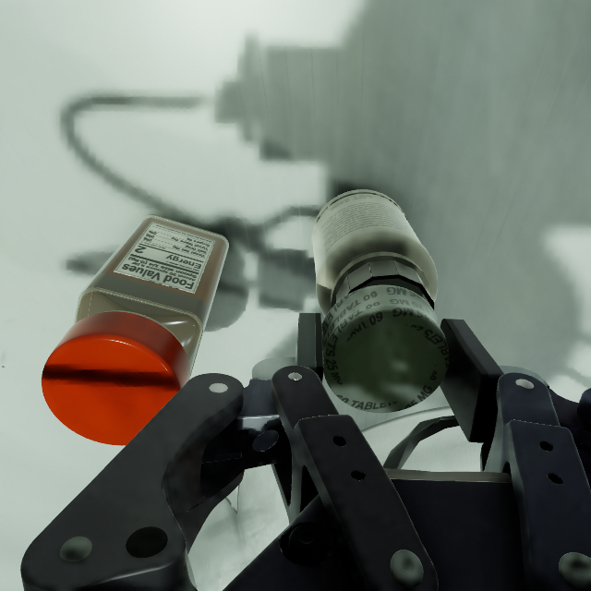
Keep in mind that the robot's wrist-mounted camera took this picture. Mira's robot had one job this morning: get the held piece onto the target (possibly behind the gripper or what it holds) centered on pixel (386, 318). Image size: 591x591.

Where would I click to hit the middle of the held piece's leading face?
(379, 338)

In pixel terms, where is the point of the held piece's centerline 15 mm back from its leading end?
(386, 364)

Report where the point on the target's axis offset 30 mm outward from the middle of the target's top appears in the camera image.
(403, 368)

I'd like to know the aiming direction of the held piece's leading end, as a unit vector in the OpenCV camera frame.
[0.00, -0.46, 0.89]

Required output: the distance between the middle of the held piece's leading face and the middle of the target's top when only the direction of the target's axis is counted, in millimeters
10.4 mm

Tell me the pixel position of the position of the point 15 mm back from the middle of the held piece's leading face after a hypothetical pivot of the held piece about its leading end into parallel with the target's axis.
(386, 364)

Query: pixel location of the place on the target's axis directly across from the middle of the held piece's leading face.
(391, 333)

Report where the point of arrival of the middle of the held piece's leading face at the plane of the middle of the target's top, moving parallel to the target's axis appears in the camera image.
(374, 322)

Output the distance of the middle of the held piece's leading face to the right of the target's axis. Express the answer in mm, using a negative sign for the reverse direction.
-4.3

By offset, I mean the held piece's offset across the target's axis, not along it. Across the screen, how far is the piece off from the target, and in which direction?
4.3 mm to the left

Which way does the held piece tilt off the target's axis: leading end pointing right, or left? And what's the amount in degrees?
Right, 1 deg
